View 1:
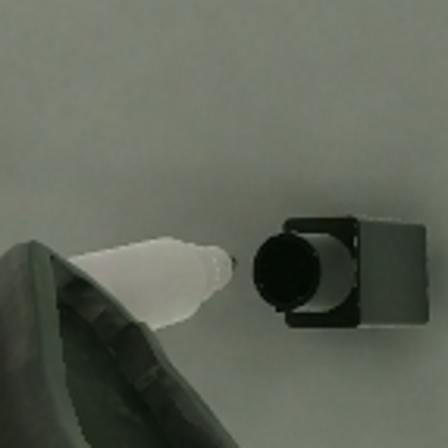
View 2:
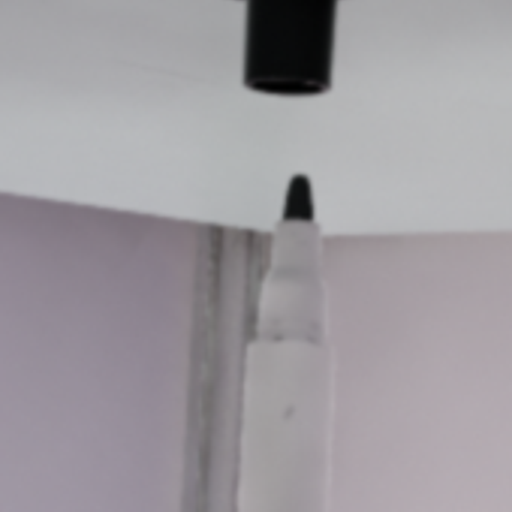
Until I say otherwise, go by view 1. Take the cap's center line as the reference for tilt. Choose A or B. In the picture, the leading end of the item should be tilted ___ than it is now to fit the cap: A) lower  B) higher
A

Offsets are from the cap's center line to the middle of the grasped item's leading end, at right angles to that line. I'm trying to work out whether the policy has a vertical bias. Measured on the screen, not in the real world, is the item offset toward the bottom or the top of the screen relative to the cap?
Top

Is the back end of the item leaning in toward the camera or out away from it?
toward

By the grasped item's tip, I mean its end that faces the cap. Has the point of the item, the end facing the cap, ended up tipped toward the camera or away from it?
Away from it

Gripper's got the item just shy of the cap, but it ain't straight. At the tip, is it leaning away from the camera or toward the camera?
Away

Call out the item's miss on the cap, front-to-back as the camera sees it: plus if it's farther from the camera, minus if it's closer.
+3.0 mm
